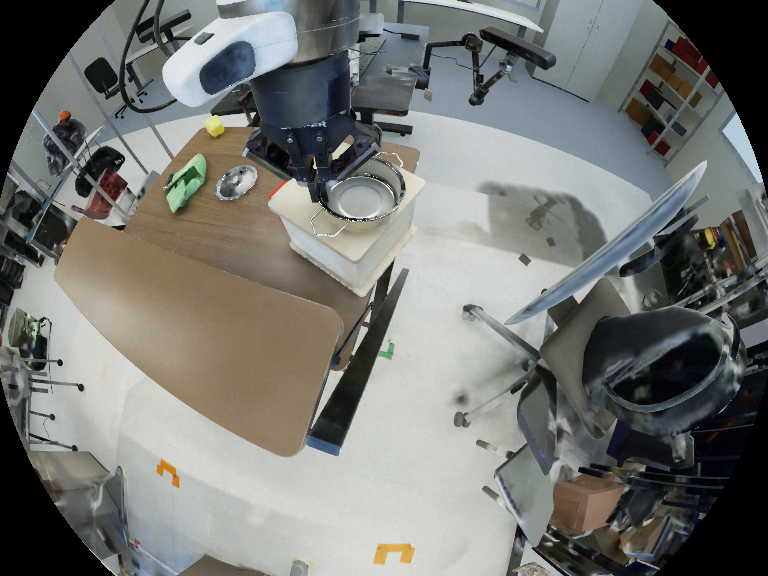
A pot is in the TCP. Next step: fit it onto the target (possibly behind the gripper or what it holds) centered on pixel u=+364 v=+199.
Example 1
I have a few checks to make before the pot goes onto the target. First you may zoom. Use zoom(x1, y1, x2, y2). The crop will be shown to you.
zoom(230, 70, 500, 340)
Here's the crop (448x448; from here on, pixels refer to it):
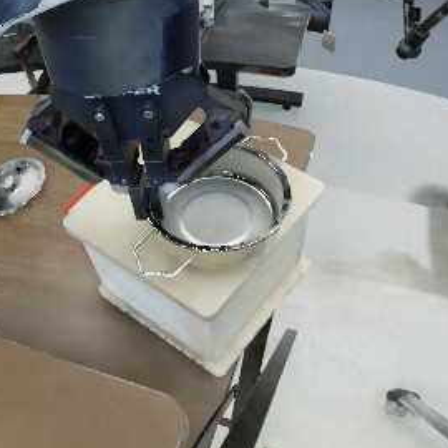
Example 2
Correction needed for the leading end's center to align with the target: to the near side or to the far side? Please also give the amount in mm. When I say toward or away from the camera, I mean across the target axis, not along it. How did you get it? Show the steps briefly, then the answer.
Leading end at (216, 218), target at (223, 214)
Gap along the axis ≈ 3.1 mm
Pushed straight on, it lands at (216, 221)
Its miss has a component of 6.0 px to the near side
Scale that way ≈ 1.05 px/mm
Offset = 6.0 / 1.05 = 5.7 mm
=> 5.7 mm to the far side
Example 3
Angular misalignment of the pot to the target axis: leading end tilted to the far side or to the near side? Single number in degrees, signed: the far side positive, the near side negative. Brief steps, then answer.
If it were straight, the pot would be seen about 40° from end-on
It's seen about 38° from end-on
Its back end leans 40 - 38 = 2° to the near side, so its leading end points to the far side
=> 2
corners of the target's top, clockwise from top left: (108, 254), (234, 137), (329, 184), (209, 321)
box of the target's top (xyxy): [108, 137, 329, 321]
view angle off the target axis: 40°
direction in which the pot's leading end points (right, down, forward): [-0.07, 0.33, 0.94]
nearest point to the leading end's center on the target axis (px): (223, 211)
